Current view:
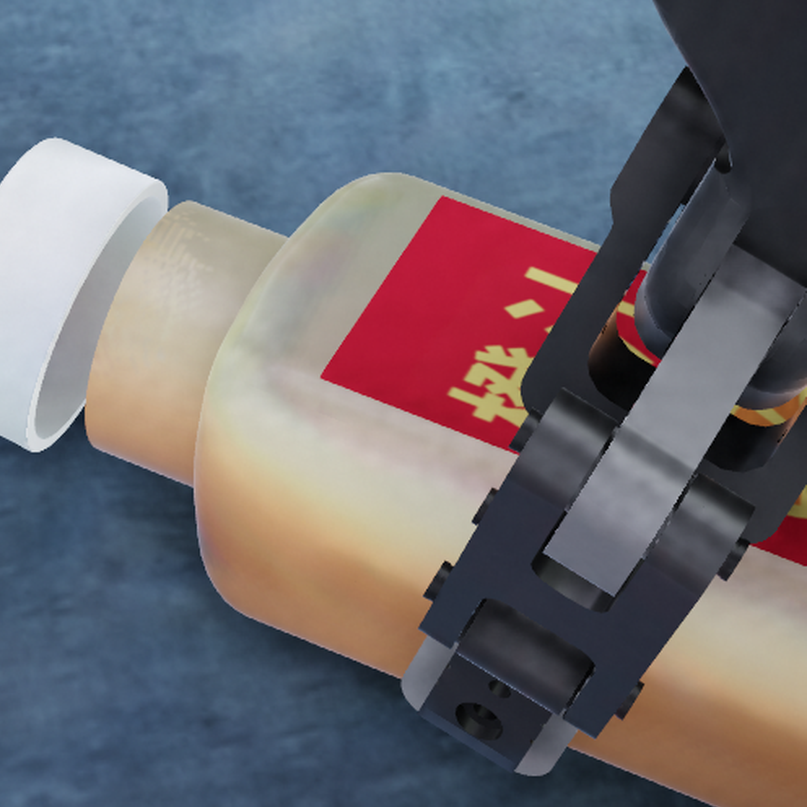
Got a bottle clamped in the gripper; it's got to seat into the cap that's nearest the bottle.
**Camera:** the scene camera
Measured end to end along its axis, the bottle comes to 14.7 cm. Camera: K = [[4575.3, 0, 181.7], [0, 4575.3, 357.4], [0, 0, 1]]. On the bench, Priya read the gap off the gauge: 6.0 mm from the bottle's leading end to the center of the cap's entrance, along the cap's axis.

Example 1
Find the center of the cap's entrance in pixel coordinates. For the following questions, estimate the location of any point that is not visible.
(98, 317)
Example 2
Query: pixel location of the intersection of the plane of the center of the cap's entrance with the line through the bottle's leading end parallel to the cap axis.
(106, 306)
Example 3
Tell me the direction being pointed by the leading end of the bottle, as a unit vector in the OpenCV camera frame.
[-0.89, -0.35, 0.29]
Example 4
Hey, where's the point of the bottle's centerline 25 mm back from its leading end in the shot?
(317, 392)
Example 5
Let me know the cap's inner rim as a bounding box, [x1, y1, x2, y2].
[34, 195, 161, 439]
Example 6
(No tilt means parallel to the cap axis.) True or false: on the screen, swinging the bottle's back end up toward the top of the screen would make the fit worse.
True
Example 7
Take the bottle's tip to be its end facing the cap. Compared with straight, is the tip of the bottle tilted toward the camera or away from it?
The tip is tilted 6° away from the camera.
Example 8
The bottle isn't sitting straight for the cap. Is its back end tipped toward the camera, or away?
Toward
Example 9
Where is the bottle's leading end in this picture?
(146, 325)
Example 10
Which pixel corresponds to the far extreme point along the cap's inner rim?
(124, 329)
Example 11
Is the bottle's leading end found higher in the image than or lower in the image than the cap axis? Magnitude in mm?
1.7 mm higher
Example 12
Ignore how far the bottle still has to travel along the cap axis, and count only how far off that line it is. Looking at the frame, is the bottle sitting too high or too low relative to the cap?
Too high
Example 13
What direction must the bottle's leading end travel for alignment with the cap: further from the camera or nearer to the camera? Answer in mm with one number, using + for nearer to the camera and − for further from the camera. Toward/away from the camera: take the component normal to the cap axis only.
1.1
